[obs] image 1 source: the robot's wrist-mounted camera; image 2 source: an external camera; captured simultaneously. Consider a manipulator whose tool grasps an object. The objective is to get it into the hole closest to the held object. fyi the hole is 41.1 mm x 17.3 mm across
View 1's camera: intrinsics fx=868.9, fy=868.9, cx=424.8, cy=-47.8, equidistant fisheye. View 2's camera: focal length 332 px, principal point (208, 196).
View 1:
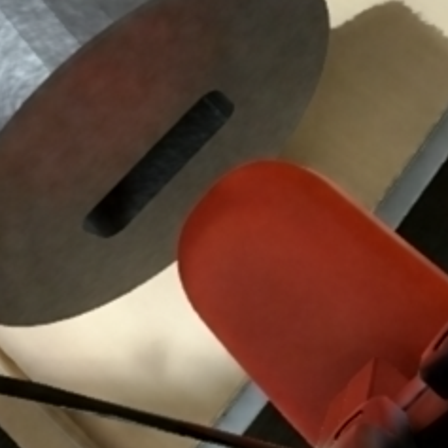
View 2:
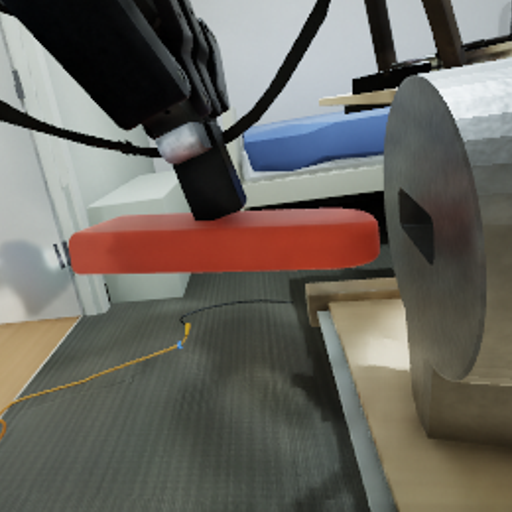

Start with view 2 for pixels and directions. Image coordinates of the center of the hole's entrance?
(413, 221)
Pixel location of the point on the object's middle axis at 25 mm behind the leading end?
(305, 236)
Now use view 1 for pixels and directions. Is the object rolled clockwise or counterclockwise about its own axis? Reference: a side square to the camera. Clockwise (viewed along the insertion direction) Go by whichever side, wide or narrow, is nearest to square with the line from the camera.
Counterclockwise
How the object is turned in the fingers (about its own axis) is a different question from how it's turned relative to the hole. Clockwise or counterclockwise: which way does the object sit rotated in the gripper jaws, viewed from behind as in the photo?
Counterclockwise
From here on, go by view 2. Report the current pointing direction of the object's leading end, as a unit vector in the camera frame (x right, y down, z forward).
[0.95, -0.07, -0.30]
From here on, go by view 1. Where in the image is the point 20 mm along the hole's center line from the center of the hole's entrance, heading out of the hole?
(222, 232)
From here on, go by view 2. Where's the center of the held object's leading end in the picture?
(377, 233)
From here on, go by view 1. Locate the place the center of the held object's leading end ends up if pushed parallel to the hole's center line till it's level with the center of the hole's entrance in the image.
(175, 156)
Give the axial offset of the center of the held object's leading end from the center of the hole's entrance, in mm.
13
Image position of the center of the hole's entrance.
(159, 166)
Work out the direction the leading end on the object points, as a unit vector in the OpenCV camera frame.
[-0.73, -0.56, 0.40]
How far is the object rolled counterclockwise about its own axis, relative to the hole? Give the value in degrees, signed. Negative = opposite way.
7.8
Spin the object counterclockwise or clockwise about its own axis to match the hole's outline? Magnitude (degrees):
7.8 degrees clockwise
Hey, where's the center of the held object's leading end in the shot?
(214, 197)
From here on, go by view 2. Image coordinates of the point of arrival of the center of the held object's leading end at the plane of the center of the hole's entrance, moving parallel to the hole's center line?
(417, 231)
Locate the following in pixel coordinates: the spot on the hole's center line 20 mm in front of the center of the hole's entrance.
(353, 225)
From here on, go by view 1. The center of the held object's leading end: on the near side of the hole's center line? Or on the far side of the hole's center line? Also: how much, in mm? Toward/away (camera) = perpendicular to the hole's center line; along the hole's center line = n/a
2 mm to the far side
